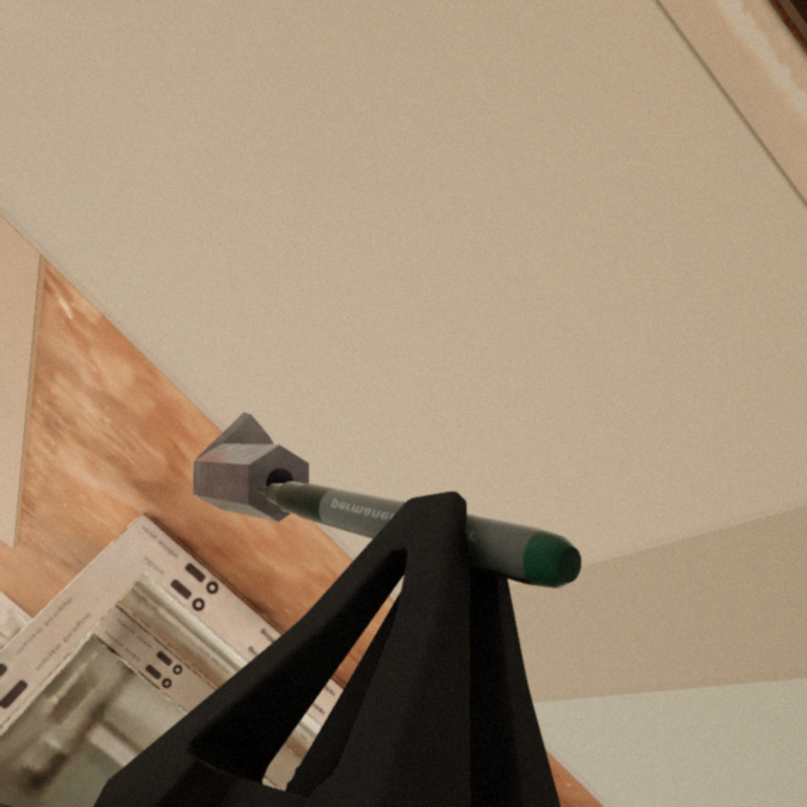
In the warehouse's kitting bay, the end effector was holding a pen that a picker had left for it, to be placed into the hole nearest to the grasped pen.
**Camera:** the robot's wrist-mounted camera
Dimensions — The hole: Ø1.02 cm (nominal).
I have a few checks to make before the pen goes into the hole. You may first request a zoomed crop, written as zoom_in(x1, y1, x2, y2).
zoom_in(170, 360, 340, 530)
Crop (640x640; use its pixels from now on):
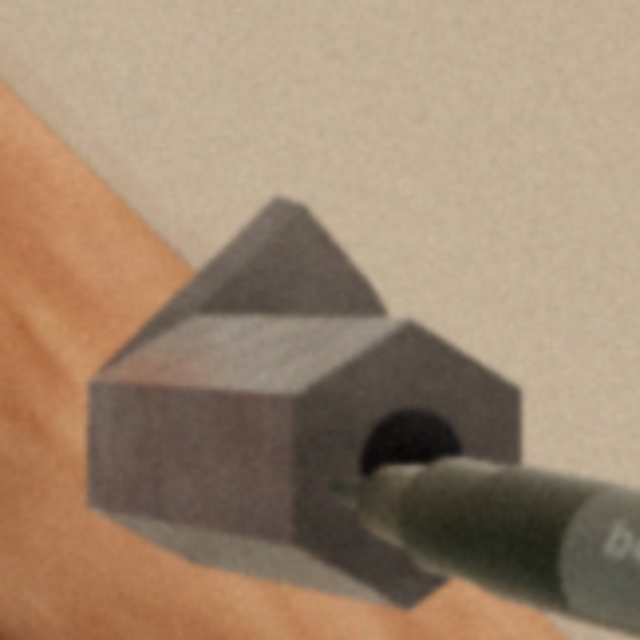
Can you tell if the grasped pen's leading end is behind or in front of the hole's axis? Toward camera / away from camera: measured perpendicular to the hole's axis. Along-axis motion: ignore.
in front
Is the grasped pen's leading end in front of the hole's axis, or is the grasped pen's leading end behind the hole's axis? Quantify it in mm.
in front, 9.6 mm
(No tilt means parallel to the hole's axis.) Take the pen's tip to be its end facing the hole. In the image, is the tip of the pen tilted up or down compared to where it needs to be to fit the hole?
up
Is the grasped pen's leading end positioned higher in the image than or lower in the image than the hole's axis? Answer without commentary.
lower
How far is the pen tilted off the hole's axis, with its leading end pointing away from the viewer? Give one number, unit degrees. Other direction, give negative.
1
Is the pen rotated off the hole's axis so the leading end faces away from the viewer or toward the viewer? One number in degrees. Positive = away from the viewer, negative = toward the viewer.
1
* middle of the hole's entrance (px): (412, 464)
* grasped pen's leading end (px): (332, 486)
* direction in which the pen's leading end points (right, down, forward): [-0.59, 0.01, 0.81]
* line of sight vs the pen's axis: 24°
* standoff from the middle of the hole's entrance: 4.4 mm
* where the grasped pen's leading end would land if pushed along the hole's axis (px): (310, 483)
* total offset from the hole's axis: 10.0 mm
